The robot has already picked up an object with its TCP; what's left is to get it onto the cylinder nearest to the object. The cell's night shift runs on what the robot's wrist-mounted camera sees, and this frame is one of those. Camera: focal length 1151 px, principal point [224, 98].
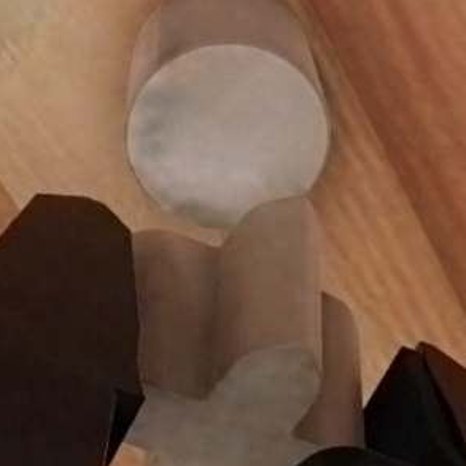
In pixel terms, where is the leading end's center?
[237, 289]
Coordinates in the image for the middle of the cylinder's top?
[227, 139]
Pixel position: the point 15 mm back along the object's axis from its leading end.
[230, 379]
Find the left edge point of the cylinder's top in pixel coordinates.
[122, 148]
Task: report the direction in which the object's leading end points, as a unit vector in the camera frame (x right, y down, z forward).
[0.06, -0.53, 0.84]
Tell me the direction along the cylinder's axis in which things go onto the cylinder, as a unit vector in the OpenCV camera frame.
[-0.03, -0.37, 0.93]
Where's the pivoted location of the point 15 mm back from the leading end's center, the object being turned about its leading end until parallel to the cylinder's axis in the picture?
[242, 359]
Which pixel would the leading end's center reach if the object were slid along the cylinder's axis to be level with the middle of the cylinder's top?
[230, 204]
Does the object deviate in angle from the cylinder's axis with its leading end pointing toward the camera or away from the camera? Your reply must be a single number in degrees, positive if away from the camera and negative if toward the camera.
-10
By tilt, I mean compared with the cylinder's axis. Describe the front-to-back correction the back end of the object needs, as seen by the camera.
Leaning toward the camera
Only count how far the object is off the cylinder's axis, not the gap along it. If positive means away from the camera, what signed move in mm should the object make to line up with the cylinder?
-9.9 mm
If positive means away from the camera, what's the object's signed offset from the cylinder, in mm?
+9.9 mm
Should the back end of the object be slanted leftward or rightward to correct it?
It should be slanted rightward.
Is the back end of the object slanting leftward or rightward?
It slants leftward.
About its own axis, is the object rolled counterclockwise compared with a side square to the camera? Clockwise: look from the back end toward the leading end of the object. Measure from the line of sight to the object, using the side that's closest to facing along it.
yes
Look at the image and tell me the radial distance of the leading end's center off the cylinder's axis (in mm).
9.9 mm
